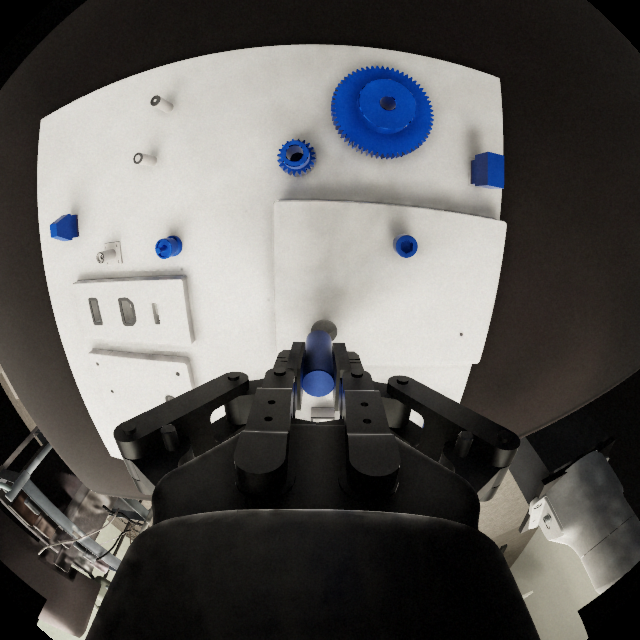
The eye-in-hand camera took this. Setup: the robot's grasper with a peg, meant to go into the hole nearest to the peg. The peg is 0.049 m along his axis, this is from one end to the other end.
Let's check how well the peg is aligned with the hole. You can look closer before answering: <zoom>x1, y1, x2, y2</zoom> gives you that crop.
<zoom>250, 310, 350, 410</zoom>
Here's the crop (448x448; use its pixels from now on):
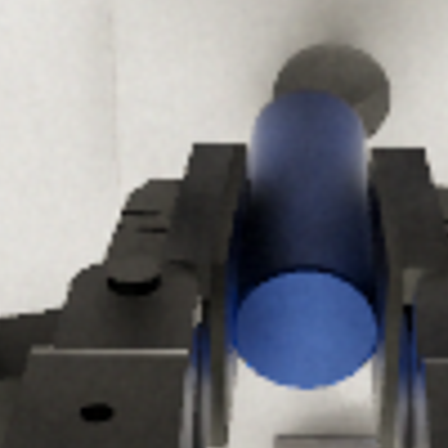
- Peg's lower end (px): (308,138)
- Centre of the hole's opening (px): (331,97)
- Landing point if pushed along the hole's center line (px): (308,126)
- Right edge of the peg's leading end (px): (365,139)
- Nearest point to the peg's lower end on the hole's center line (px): (331,110)
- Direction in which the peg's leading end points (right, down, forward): [0.00, -0.36, 0.93]
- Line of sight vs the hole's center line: 24°

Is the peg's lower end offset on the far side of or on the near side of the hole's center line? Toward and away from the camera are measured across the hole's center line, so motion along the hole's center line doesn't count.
Far side

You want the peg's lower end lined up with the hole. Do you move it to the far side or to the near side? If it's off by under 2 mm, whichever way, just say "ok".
Near side
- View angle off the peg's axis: 25°
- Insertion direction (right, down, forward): [0.01, -0.37, 0.93]
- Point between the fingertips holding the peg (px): (305,240)

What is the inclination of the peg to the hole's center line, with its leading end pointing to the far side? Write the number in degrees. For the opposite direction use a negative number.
1

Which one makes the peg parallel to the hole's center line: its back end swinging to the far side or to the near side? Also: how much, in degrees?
Far side, 1°
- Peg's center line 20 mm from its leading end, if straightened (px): (306,208)
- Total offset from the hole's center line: 5.6 mm
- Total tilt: 1°
